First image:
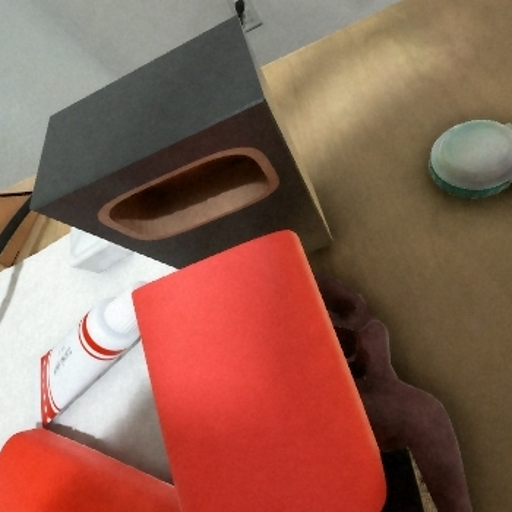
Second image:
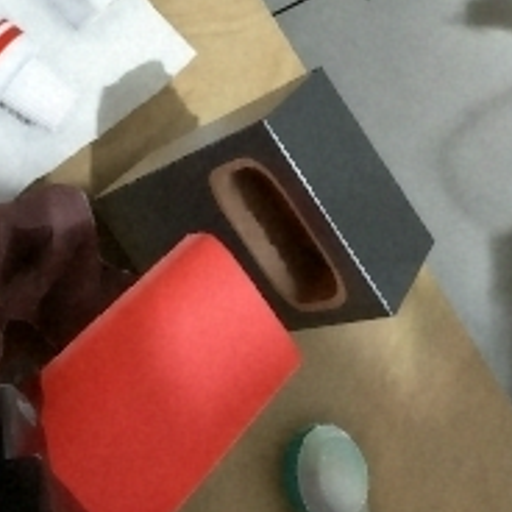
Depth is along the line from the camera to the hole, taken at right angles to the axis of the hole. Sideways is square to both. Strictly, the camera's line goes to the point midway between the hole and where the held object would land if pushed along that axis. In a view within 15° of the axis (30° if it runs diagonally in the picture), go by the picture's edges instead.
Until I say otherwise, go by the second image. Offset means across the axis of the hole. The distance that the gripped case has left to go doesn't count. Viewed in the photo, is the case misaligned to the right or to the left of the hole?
Right
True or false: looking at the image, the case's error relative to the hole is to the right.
True
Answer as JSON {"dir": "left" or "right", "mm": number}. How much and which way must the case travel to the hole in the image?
{"dir": "left", "mm": 3.4}
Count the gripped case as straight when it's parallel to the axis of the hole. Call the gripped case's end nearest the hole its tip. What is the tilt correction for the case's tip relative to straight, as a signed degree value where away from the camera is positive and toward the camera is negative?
+15°
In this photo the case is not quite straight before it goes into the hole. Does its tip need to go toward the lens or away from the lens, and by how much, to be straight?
Away from the lens, 15°
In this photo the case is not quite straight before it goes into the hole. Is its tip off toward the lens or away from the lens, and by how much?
Toward the lens, 15°
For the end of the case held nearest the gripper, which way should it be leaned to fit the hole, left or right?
right
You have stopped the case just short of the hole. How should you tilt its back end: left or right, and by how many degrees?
Right, 5°
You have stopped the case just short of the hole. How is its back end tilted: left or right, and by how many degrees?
Left, 5°
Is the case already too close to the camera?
No
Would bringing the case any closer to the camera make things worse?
No
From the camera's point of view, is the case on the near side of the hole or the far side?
The far side.
